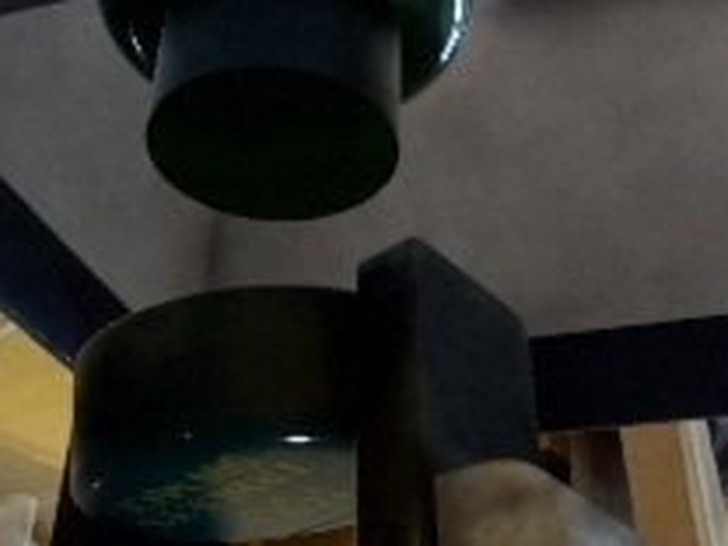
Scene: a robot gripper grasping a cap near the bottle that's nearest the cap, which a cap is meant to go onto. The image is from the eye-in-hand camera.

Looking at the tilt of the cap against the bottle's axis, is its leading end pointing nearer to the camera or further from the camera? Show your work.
Leading end at (253, 360)
10 mm back along its center line: (260, 446)
If it were straight, that would be at (246, 444)
The difference has a component of 2.2 px further from the camera
At about 3.58 px/mm, that's 2.2 / 3.58 = 0.6 mm
Its back end leans asin(0.6 / 10) = 3° that way, so its leading end points nearer to the camera
Answer: Nearer
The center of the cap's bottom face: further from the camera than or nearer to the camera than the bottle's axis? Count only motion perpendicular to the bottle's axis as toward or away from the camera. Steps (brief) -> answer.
Leading end at (253, 360), bottle at (272, 151)
Gap along the axis ≈ 25.4 mm
Pushed straight on, it lands at (268, 176)
Its miss has a component of 25.8 px further from the camera
Scale that way ≈ 4.84 px/mm
Offset = 25.8 / 4.84 = 5.3 mm
Answer: Further
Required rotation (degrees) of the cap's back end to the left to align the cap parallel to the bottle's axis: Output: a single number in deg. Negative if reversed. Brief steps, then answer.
Leading end at (253, 360)
10 mm back along its center line: (260, 446)
If it were straight, that would be at (246, 444)
The difference has a component of 14.0 px to the right
At about 9.33 px/mm, that's 14.0 / 9.33 = 1.5 mm
Its back end leans asin(1.5 / 10) = 9° that way, so its leading end points to the left
Answer: 9
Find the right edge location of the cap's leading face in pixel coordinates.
(424, 349)
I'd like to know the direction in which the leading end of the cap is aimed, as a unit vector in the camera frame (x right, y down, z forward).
[-0.11, -0.86, 0.49]
